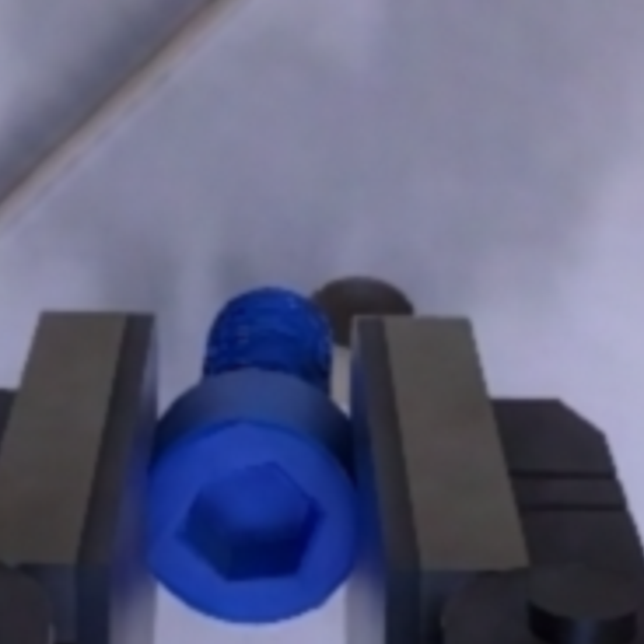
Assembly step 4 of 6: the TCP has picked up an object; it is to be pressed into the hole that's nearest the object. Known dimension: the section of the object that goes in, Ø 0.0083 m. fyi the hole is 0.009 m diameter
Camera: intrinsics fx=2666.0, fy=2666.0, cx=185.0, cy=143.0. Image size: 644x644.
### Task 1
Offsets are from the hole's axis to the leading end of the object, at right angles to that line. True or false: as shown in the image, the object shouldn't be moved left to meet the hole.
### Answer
True
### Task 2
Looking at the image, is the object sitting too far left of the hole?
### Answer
Yes
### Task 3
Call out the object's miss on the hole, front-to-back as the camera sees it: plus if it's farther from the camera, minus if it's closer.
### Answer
-1 mm
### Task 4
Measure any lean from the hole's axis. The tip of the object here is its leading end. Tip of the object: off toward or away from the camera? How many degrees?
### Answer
Toward, 6°
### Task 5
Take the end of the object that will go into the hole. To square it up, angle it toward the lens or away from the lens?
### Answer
Away from the lens
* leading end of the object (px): [270, 343]
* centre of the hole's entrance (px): [357, 342]
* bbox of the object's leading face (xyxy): [207, 285, 333, 401]
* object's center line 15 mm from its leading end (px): [259, 433]
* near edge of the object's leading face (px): [273, 284]
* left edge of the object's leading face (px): [207, 339]
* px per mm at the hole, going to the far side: 14.2
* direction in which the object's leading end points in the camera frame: [0.08, -0.29, 0.95]
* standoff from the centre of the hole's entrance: 5 mm
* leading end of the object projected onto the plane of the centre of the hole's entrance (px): [272, 325]
